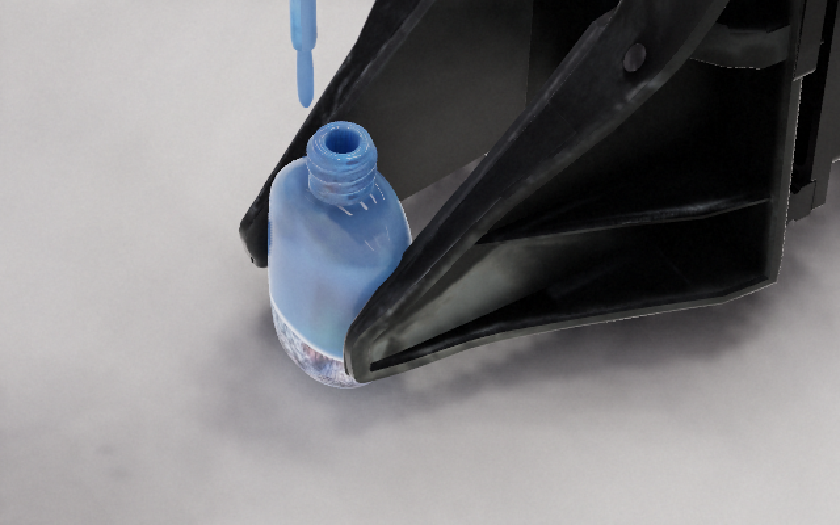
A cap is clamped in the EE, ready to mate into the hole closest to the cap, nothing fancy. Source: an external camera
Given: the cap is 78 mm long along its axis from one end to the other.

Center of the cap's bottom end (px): (306, 105)
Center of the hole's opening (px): (342, 140)
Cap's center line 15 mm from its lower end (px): (303, 38)
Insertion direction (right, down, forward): [-0.03, 0.71, 0.70]
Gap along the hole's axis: 1.9 mm
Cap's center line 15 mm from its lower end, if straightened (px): (306, 42)
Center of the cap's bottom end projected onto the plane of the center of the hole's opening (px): (305, 113)
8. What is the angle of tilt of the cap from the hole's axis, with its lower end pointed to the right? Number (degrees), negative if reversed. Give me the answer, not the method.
+2
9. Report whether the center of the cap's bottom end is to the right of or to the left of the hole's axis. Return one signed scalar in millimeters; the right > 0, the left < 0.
-6.6
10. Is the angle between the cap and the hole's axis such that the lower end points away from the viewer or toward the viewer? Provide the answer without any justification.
Toward
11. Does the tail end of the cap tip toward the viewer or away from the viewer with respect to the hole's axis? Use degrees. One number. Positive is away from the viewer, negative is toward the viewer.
+5
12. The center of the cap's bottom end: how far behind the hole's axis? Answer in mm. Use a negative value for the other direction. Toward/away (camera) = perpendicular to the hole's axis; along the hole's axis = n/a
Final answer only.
+7.2
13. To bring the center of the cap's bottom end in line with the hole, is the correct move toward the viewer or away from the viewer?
Toward
